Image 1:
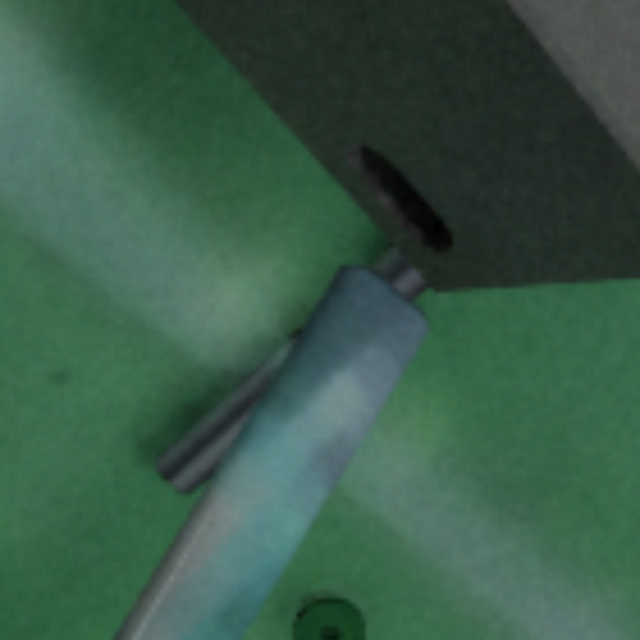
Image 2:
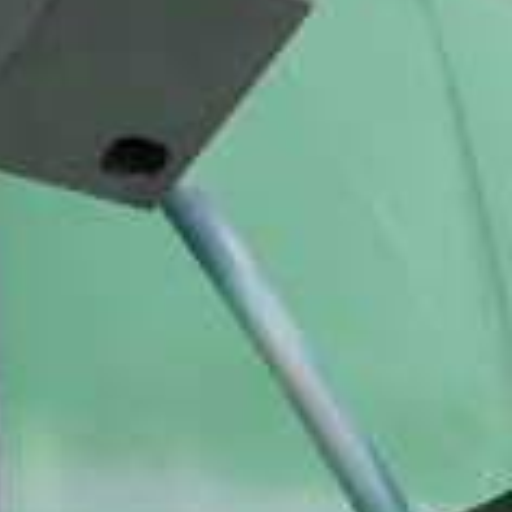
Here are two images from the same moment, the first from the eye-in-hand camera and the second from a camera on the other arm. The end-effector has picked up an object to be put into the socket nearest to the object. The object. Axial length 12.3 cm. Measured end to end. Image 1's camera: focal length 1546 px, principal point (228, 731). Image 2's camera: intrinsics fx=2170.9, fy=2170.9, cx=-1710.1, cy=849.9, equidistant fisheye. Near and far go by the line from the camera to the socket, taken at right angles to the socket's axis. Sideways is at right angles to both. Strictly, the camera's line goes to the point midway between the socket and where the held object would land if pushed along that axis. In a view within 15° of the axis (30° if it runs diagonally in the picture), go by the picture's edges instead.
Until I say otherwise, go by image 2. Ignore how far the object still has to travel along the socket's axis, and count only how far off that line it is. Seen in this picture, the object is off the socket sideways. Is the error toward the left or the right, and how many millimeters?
Toward the right, 2.8 mm
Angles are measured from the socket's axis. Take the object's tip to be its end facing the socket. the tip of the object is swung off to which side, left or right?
left
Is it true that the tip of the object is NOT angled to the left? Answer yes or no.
no
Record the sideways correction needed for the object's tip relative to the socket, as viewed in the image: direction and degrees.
Right, 5.7°
